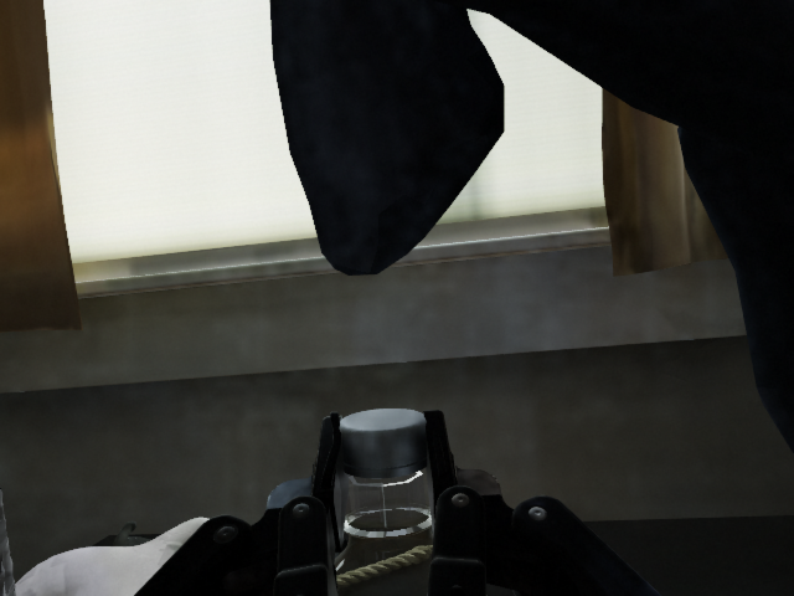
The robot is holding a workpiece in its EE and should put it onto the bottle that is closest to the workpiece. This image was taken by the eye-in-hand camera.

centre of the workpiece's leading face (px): (385, 462)
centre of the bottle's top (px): (385, 475)
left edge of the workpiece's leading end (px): (339, 466)
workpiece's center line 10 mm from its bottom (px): (383, 431)
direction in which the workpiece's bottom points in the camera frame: [0.06, 1.00, 0.07]
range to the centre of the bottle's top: 19.8 cm
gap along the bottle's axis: 3.1 mm
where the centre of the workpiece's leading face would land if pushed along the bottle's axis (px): (386, 472)
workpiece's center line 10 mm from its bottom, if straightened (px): (382, 430)
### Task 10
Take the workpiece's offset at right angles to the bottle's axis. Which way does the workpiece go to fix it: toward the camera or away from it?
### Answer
Toward the camera, 3.4 mm.
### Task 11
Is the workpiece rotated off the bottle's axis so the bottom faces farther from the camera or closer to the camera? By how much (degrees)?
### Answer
farther, 4°
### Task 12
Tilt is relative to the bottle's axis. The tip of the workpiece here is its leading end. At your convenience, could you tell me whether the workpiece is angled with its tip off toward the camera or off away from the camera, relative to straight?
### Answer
Away
